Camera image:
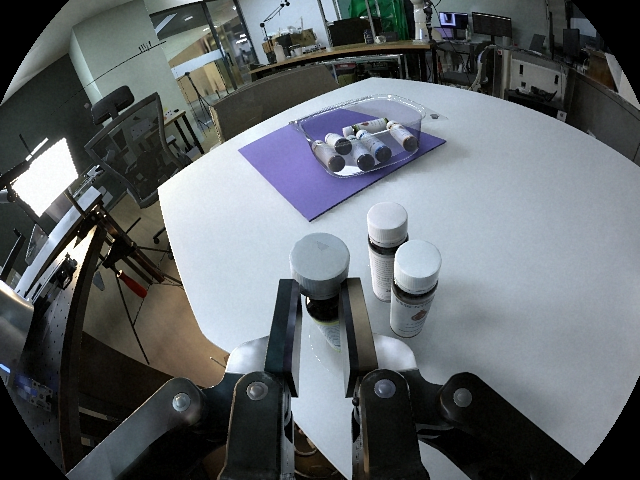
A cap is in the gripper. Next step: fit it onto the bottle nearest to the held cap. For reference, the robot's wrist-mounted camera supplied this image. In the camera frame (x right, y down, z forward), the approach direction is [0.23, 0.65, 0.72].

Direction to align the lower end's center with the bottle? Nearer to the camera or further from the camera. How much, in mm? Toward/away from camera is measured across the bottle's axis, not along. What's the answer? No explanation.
3.6 mm further

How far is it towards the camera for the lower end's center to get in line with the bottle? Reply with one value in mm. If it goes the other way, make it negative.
-3.6

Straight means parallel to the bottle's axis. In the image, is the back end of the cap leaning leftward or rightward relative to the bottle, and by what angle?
Rightward, 12°

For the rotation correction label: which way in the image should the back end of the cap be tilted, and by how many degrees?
Left, 12°

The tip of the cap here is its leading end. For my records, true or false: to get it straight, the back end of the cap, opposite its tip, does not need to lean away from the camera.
False

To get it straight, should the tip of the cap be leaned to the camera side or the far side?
Lean it 7° to the camera side.
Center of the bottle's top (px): (324, 289)
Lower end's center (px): (319, 275)
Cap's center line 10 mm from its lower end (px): (319, 260)
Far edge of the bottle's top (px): (318, 276)
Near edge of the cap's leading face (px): (329, 298)
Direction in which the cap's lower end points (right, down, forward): [0.00, 0.65, 0.76]
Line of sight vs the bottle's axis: 32 deg
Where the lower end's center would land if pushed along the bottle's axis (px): (328, 295)
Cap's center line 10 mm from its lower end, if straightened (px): (313, 260)
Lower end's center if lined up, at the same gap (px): (315, 269)
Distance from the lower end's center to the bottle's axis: 3.7 mm
